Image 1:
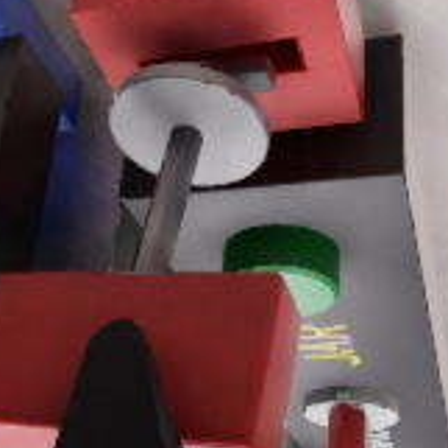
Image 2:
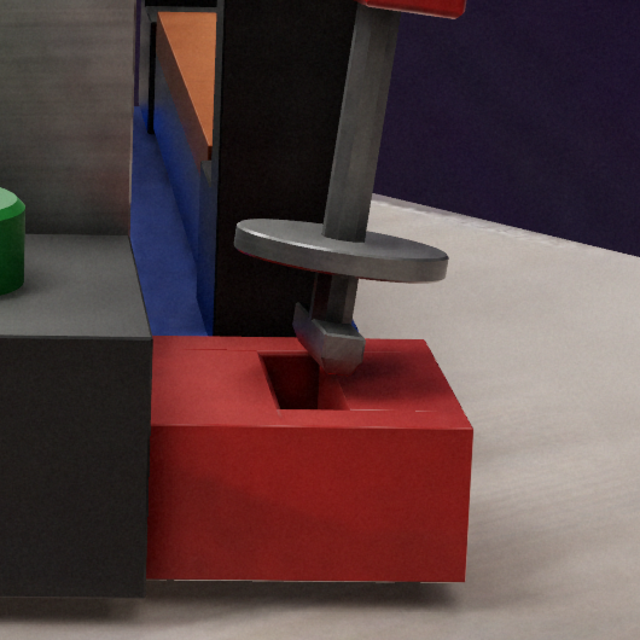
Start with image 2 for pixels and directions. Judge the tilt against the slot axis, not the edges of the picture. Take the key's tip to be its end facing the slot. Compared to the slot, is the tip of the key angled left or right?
Left.
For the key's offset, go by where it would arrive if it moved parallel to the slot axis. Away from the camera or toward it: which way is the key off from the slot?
away
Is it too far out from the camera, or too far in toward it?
Too far out from the camera, 2.1 mm.
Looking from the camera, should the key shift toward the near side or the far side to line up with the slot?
Near side
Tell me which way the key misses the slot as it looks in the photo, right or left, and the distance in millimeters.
Right, 2.6 millimeters
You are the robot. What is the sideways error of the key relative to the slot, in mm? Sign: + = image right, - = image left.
+2.6 mm
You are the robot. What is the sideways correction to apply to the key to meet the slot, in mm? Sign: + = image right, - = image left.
-2.6 mm
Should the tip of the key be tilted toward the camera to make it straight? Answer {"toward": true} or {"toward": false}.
{"toward": false}
